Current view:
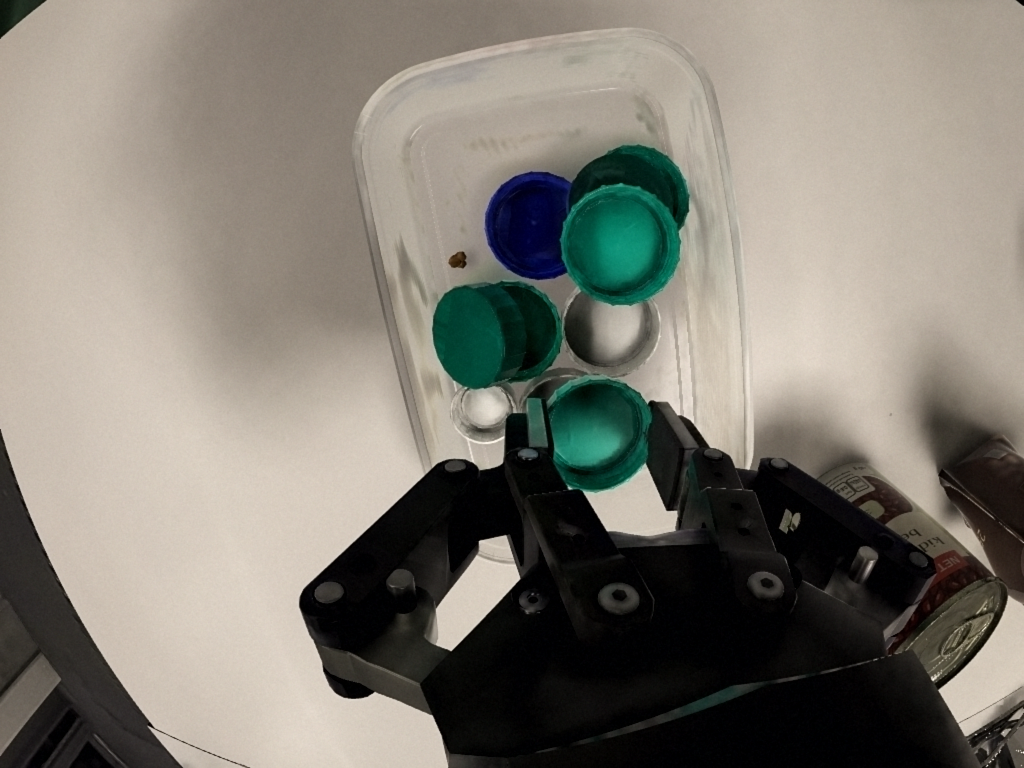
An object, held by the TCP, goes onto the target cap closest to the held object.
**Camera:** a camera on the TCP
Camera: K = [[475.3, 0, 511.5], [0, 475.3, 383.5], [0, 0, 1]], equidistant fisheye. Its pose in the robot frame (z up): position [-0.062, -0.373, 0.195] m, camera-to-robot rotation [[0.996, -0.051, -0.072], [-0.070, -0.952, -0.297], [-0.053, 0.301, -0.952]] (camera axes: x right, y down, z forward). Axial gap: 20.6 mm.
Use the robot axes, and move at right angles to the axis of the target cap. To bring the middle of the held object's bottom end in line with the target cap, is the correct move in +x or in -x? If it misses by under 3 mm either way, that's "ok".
-x
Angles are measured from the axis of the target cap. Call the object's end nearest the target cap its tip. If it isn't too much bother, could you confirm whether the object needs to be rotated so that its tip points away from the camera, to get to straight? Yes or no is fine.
No
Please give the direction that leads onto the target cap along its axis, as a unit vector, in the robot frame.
[0.00, 0.00, -1.00]
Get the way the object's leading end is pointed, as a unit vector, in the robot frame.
[-0.05, -0.07, -1.00]
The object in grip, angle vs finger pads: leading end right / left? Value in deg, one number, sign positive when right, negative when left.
0
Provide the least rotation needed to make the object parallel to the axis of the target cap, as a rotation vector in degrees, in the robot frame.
[4, -3, 0]
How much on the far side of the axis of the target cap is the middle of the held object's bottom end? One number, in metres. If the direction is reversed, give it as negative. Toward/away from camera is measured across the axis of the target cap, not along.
-0.0037
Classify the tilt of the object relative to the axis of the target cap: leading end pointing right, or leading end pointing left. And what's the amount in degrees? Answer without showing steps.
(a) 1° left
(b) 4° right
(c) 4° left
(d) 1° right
c
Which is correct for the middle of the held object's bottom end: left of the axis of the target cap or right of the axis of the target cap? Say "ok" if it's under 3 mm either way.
Right
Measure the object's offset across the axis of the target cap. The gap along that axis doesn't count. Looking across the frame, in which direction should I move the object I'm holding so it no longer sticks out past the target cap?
To the left.
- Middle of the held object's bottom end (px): (592, 427)
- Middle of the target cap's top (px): (565, 420)
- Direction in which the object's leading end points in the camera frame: [0.00, -0.23, 0.97]
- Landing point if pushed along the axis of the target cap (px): (587, 407)
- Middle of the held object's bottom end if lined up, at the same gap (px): (568, 441)
